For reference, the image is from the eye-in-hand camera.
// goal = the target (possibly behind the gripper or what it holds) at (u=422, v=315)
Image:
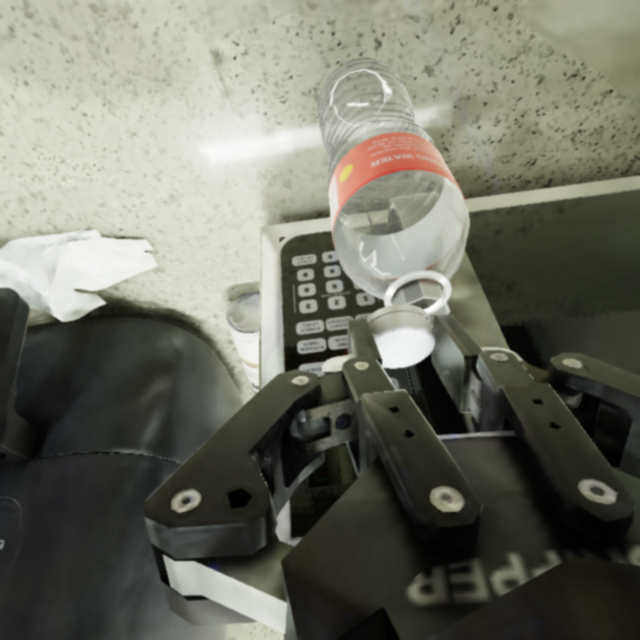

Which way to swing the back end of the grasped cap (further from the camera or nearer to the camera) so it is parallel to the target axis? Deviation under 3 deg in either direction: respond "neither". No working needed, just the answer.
neither
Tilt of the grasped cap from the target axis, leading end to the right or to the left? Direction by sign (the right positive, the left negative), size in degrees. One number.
1
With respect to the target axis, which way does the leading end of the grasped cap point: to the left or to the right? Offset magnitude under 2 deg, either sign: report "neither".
neither
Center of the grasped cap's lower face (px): [395, 326]
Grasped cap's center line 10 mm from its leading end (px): [400, 346]
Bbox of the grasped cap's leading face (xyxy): [361, 303, 430, 347]
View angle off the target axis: 53 deg
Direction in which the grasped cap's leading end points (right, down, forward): [-0.06, -0.77, 0.64]
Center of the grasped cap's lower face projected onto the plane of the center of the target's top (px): [393, 317]
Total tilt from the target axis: 1 deg
